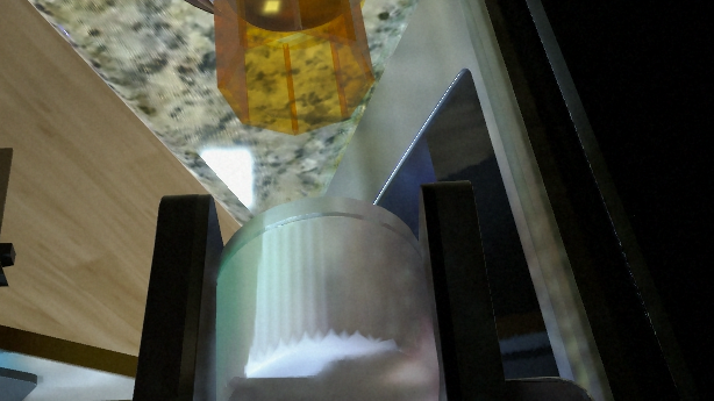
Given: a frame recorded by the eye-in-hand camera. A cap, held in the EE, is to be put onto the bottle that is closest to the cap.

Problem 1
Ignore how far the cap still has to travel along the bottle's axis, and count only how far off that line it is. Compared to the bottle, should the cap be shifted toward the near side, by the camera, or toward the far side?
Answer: Toward the near side, 5.8 mm.

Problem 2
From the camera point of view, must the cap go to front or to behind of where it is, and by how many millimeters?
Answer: To front, 5.8 mm

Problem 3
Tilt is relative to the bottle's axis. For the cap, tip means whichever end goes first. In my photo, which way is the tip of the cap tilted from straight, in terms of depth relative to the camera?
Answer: Away from the camera
